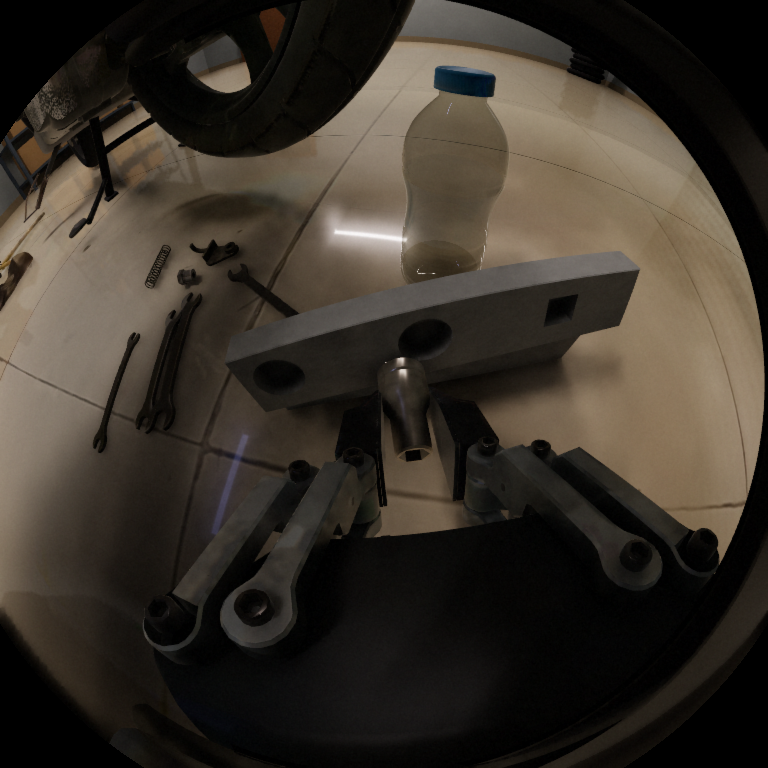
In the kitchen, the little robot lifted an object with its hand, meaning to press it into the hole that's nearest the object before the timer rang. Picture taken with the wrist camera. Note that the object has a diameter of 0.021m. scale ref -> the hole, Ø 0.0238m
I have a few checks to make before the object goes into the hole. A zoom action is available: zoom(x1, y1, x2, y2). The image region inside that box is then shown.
zoom(270, 270, 520, 520)
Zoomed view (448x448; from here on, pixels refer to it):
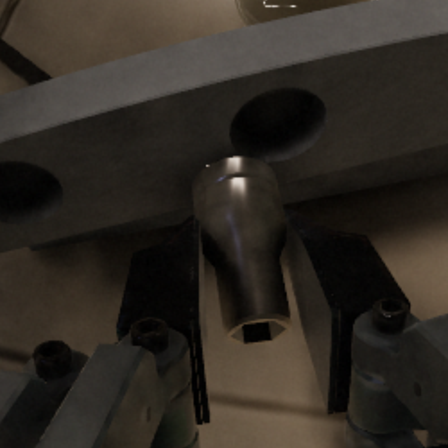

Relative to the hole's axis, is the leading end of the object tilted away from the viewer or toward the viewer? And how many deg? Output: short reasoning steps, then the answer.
If it were straight, the object would be seen about 49° from end-on
It's seen about 51° from end-on
Its rear end leans 51 - 49 = 2° away from the viewer, so its leading end points toward the viewer
=> 2 deg toward

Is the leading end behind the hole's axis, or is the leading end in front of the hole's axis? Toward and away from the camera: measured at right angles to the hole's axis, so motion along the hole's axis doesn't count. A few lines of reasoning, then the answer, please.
Leading end at (233, 179), hole at (279, 127)
Gap along the axis ≈ 1.2 mm
Pushed straight in, it lands at (232, 175)
Its miss has a component of 33.3 px away from the viewer
Scale that way ≈ 2.77 px/mm
Offset = 33.3 / 2.77 = 12.0 mm
=> behind

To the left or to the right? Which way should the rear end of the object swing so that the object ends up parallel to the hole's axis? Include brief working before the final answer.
Leading end at (233, 179)
30 mm back along its center line: (250, 283)
If it were straight, that would be at (257, 280)
The difference has a component of 8.1 px to the left
At about 4.53 px/mm, that's 8.1 / 4.53 = 1.8 mm
Its rear end leans asin(1.8 / 30) = 3° that way, so its leading end points to the right
=> right

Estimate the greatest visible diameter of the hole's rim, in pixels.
101

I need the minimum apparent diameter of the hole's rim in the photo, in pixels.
71
